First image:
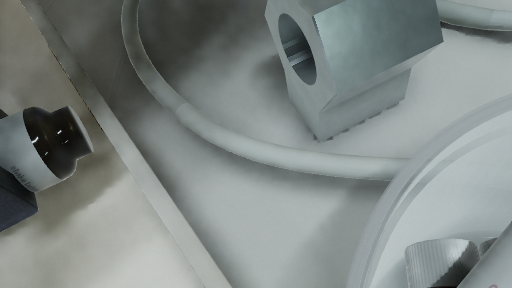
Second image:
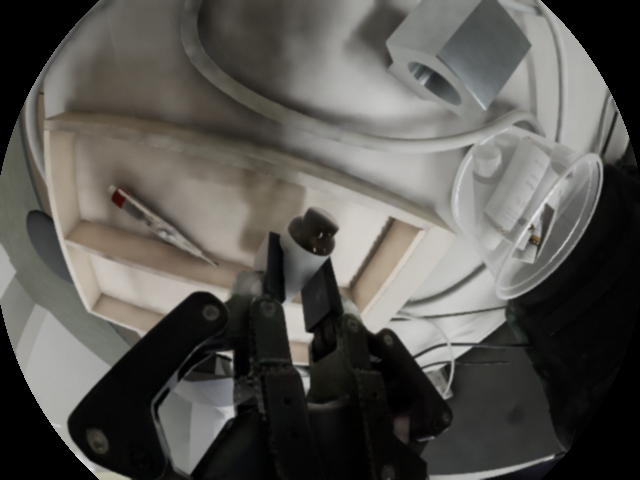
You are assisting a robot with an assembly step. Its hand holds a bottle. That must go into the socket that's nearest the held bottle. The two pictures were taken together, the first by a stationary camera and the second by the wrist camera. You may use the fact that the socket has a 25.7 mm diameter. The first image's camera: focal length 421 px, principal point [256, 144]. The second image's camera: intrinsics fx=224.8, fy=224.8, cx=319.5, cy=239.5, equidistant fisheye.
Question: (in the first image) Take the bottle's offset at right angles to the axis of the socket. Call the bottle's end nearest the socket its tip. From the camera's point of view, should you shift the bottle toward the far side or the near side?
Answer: The far side
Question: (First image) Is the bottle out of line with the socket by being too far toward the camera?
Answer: Yes
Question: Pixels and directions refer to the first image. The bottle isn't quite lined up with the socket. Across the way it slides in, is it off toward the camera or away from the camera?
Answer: toward
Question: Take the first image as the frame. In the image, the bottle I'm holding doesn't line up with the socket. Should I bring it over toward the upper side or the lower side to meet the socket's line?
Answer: lower
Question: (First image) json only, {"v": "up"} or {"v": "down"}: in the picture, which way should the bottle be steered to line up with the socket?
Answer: {"v": "down"}
